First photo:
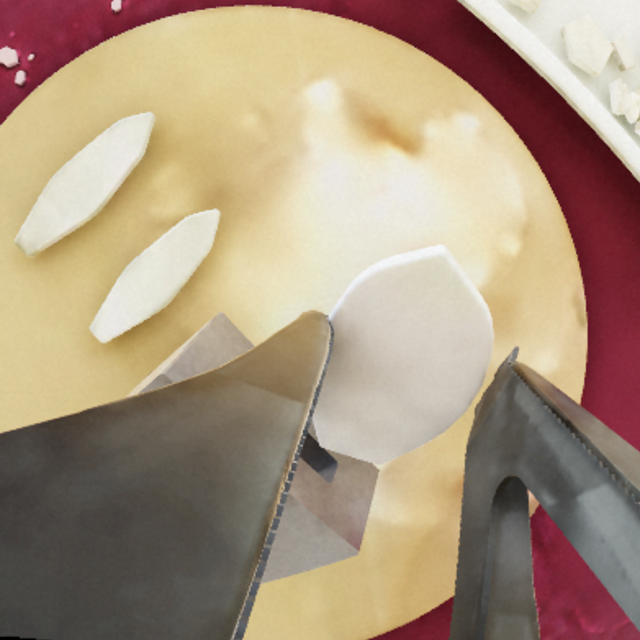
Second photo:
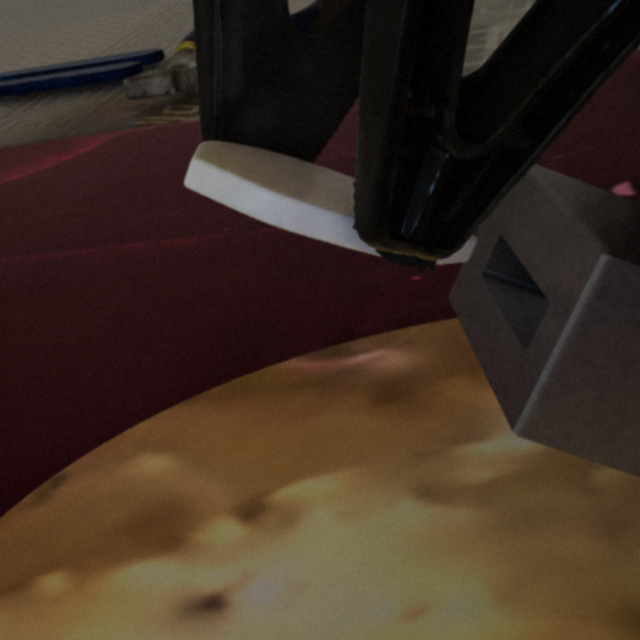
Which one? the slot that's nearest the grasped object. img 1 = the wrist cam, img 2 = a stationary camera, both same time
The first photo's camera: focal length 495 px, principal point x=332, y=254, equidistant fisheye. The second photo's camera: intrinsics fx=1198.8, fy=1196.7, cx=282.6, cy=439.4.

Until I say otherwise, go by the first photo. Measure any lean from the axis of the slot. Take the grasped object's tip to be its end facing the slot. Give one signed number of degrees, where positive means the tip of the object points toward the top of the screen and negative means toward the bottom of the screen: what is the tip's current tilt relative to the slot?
-24

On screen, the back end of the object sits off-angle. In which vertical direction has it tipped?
Up

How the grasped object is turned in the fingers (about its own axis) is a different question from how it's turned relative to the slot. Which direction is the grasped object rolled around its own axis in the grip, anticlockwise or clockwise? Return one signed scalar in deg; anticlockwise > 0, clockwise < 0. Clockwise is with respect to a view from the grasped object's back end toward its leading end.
-5

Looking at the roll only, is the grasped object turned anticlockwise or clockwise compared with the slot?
anticlockwise

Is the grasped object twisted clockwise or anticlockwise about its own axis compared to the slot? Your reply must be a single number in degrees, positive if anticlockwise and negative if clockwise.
2

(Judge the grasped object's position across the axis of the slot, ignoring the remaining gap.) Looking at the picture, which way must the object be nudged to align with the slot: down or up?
Up

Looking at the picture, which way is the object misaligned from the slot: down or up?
Down

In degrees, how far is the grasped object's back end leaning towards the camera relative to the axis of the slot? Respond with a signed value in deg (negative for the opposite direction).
14

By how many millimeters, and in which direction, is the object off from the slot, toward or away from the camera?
3.4 mm away from the camera

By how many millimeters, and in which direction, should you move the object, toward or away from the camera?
3.4 mm toward the camera
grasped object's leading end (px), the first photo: x=348, y=452
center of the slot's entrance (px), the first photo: x=282, y=423
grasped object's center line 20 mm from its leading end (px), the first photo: x=393, y=370
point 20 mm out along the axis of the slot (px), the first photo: x=364, y=372
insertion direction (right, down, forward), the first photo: [-0.71, 0.58, 0.40]
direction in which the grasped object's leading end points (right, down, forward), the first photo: [-0.32, 0.85, 0.42]
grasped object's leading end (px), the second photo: x=451, y=235
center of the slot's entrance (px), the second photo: x=512, y=288
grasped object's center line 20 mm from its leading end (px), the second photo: x=332, y=205
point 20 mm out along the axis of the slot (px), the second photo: x=365, y=235
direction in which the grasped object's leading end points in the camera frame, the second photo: [0.81, 0.09, 0.58]
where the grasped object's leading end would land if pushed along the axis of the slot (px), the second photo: x=499, y=253
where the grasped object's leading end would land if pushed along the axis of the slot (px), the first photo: x=320, y=466

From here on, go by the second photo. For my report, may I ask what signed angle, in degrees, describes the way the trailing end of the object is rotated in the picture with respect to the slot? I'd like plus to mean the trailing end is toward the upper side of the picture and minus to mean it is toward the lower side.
-4°

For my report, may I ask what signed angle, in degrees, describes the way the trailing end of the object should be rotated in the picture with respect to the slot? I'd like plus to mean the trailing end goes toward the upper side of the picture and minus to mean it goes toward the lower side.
+4°
